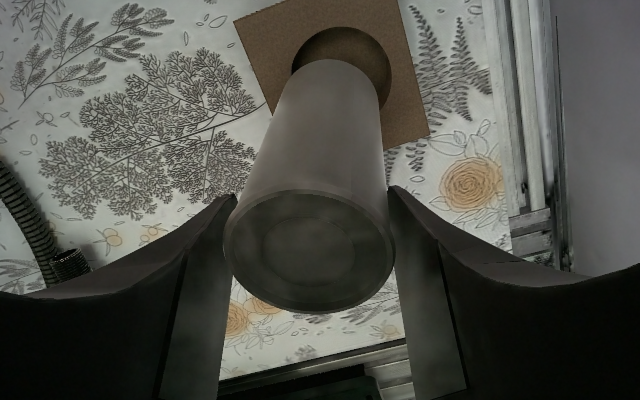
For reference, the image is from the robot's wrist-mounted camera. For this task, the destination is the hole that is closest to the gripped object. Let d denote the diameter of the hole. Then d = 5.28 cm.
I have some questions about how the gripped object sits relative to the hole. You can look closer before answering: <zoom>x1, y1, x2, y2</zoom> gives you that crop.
<zoom>180, 0, 510, 330</zoom>
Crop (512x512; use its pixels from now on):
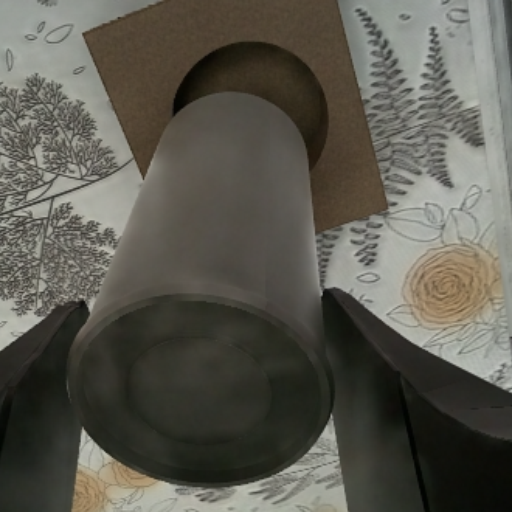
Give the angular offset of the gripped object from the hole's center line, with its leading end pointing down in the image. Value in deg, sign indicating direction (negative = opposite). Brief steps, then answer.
Leading end at (231, 166)
50 mm back along its center line: (221, 239)
If it were straight, that would be at (237, 216)
The difference has a component of 24.8 px down in the image
At about 3.55 px/mm, that's 24.8 / 3.55 = 7.0 mm
Its tail end leans asin(7.0 / 50) = 8° that way, so its leading end points up in the image
=> -8
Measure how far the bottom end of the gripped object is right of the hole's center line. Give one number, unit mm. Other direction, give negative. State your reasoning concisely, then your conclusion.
Leading end at (231, 166), hole at (249, 126)
Gap along the axis ≈ 6.9 mm
Pushed straight in, it lands at (231, 160)
Its miss has a component of 17.4 px left
Scale that way ≈ 2.96 px/mm
Offset = 17.4 / 2.96 = 5.9 mm
=> -5.9
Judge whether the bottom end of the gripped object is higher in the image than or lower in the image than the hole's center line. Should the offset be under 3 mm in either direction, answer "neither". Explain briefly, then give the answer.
Leading end at (231, 166), hole at (249, 126)
Gap along the axis ≈ 6.9 mm
Pushed straight in, it lands at (231, 160)
Its miss has a component of 34.1 px down in the image
Scale that way ≈ 2.98 px/mm
Offset = 34.1 / 2.98 = 11.4 mm
=> lower
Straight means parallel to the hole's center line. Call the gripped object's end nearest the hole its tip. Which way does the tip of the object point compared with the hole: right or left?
Right
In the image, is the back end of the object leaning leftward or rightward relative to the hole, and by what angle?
Leftward, 5°
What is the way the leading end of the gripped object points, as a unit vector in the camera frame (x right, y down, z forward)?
[0.08, -0.58, 0.81]
